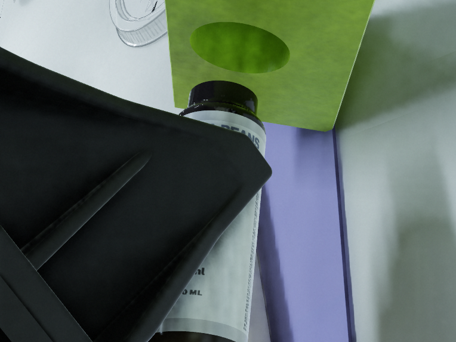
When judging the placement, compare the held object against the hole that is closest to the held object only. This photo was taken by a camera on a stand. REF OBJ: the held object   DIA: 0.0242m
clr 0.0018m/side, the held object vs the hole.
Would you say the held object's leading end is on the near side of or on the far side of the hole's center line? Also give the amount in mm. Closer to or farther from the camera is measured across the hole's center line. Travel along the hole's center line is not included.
Near side, 1.4 mm
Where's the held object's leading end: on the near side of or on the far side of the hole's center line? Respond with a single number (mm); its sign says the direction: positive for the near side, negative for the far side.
1.4
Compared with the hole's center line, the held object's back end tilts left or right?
Right
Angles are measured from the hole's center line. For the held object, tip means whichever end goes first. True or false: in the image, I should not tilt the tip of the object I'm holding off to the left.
True
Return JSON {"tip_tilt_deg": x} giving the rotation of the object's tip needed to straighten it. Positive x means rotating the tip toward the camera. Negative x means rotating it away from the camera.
{"tip_tilt_deg": 7.1}
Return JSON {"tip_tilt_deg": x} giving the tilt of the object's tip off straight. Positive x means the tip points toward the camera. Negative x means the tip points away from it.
{"tip_tilt_deg": -7.1}
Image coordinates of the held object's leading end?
[223, 99]
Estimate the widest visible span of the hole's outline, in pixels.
101 px
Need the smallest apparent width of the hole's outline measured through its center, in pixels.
48 px
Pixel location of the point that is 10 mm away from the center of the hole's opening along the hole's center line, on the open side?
[233, 81]
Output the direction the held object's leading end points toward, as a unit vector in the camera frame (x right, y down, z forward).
[0.05, -0.85, 0.53]
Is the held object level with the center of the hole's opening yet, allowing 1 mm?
No
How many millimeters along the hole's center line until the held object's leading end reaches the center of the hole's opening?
16.6 mm
